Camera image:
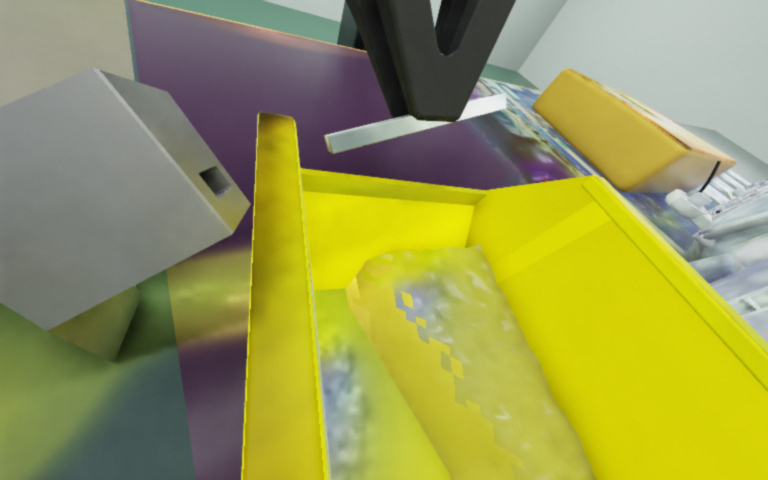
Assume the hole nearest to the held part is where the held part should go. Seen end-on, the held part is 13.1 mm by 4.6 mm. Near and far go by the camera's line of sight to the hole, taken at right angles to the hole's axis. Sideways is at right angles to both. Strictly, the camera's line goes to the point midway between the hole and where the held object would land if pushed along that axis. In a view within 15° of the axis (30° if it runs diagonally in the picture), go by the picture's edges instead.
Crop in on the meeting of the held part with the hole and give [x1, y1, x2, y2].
[140, 0, 460, 320]
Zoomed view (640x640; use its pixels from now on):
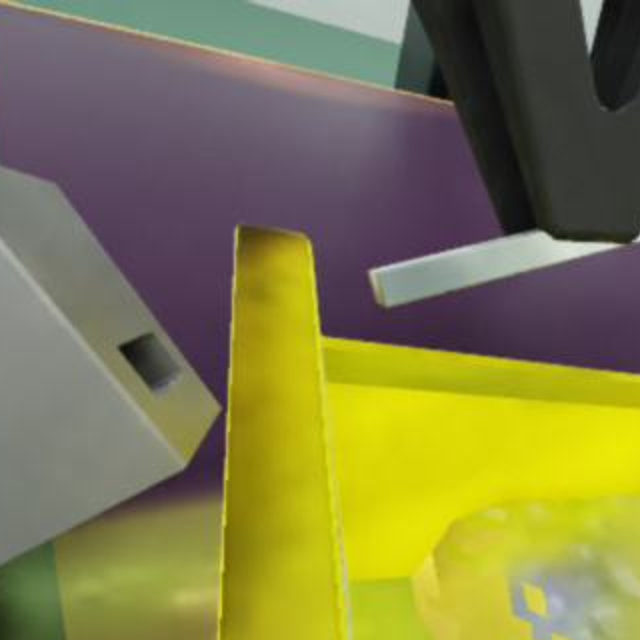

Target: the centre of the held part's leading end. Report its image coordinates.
(376, 288)

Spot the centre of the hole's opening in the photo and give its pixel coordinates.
(154, 362)

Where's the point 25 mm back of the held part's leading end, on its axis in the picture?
(536, 247)

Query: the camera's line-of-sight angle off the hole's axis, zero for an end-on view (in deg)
73°

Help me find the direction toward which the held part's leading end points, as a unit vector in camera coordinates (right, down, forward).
[-0.93, 0.32, -0.19]

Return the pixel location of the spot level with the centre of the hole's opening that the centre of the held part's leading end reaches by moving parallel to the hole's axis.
(177, 388)

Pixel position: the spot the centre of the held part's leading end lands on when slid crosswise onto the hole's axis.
(362, 259)

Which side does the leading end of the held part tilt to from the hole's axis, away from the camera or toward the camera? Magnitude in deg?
Toward, 1°

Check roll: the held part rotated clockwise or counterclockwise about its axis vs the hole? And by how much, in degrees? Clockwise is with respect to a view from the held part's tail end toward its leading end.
0°

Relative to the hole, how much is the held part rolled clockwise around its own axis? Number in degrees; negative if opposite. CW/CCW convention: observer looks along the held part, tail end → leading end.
0

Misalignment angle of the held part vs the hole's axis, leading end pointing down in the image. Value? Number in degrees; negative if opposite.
-12

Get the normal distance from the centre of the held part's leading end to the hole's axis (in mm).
4.2 mm
